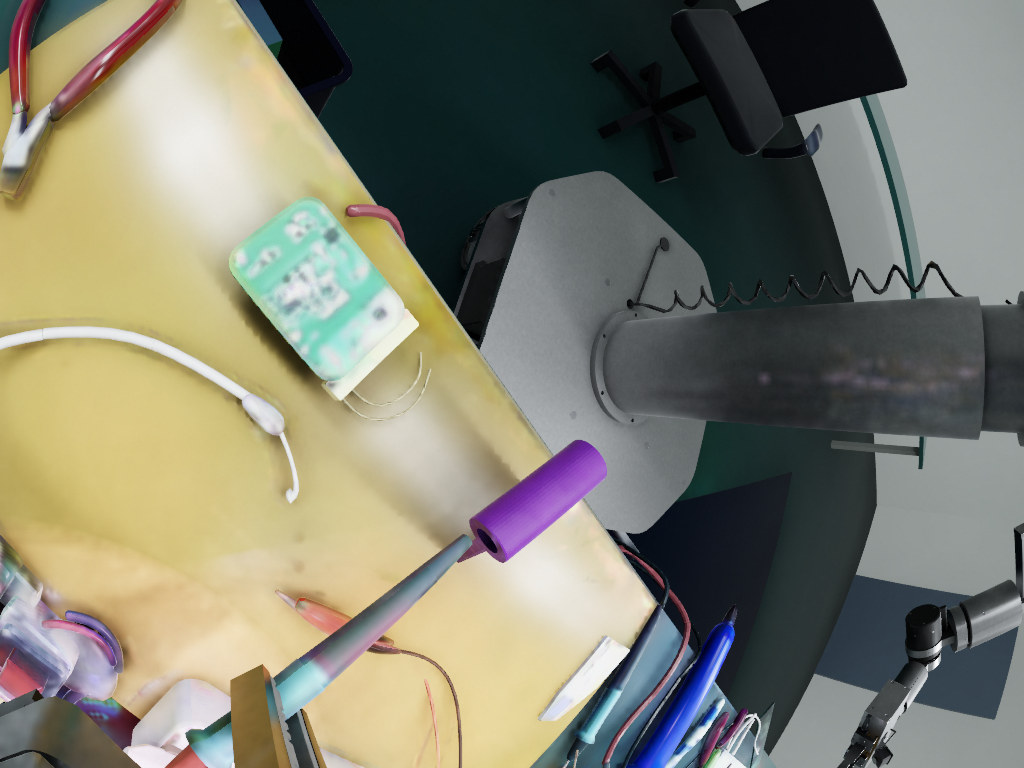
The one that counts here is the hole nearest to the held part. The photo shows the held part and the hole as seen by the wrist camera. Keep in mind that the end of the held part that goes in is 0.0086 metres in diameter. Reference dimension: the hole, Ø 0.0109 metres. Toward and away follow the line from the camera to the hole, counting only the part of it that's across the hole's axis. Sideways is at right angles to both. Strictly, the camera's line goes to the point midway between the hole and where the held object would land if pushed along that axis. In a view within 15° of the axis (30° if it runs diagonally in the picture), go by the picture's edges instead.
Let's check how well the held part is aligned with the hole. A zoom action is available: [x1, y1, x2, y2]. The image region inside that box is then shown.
[400, 500, 510, 610]
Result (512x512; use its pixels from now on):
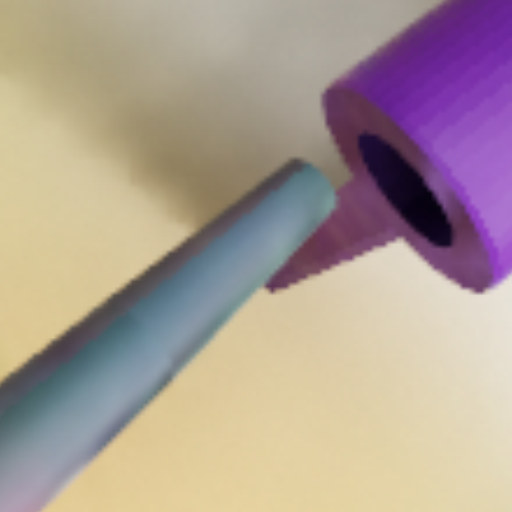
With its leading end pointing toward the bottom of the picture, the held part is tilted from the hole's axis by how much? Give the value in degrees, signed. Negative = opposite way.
-5
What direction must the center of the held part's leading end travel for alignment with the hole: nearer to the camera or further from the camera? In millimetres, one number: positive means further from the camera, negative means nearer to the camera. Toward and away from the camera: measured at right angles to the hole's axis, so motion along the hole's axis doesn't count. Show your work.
Leading end at [311, 184], hole at [405, 190]
Gap along the axis ≈ 4.1 mm
Pushed straight in, it lands at [351, 154]
Its miss has a component of 20.5 px further from the camera
Scale that way ≈ 3.63 px/mm
Offset = 20.5 / 3.63 = 5.6 mm
So: -5.6
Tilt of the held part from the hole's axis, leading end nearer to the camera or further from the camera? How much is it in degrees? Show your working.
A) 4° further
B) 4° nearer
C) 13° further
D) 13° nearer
If it were straight, the held part would be seen about 75° from end-on
It's seen about 62° from end-on
Its tail end leans 75 - 62 = 13° nearer to the camera, so its leading end points further from the camera
So: C
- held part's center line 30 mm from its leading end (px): [38, 428]
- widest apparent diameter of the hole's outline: 144 px
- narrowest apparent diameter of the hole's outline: 41 px
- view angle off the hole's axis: 73°
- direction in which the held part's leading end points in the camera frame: [0.59, -0.40, 0.71]
